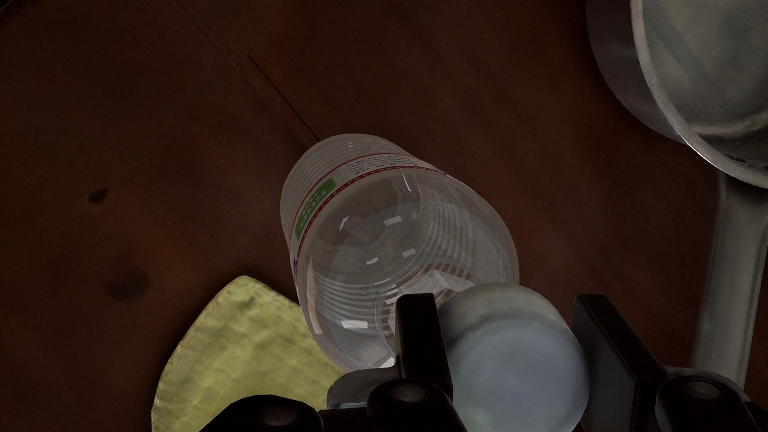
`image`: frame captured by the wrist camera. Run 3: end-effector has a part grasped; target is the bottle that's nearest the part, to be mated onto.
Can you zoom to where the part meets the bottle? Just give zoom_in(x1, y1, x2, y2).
zoom_in(310, 132, 610, 432)
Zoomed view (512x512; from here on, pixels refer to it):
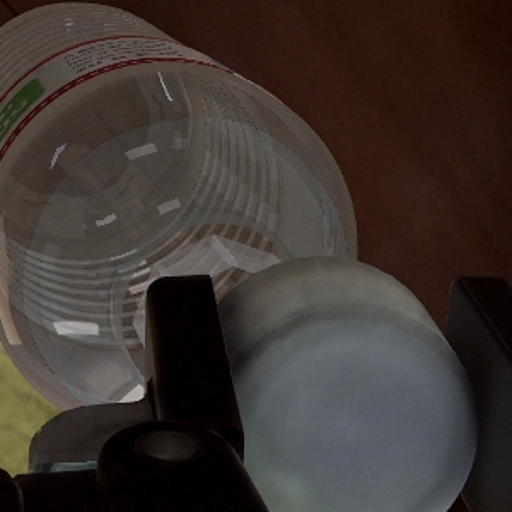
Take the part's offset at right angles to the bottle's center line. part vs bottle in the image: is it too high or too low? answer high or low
high
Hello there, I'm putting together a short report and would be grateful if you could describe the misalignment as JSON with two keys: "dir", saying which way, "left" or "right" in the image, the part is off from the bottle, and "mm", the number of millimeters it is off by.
{"dir": "right", "mm": 0.8}
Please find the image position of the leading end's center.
(315, 380)
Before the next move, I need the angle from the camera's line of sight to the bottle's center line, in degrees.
22 deg
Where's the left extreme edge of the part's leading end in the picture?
(185, 382)
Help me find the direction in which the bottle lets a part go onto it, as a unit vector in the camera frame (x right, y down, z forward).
[-0.16, -0.18, 0.97]
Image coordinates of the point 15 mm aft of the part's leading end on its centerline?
(340, 433)
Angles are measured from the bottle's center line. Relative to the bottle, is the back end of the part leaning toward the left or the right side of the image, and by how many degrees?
Toward the left side, 6 degrees
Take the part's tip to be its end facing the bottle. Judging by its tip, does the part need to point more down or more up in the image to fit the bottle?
down
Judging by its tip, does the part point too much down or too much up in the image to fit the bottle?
up
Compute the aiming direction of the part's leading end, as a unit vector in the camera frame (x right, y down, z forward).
[-0.05, -0.22, 0.97]
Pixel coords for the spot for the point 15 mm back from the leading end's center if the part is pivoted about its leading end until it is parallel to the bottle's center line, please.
(354, 427)
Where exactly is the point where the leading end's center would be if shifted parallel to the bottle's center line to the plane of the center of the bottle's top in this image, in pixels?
(242, 293)
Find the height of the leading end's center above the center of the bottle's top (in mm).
36.7 mm
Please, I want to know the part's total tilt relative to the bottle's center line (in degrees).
6 deg
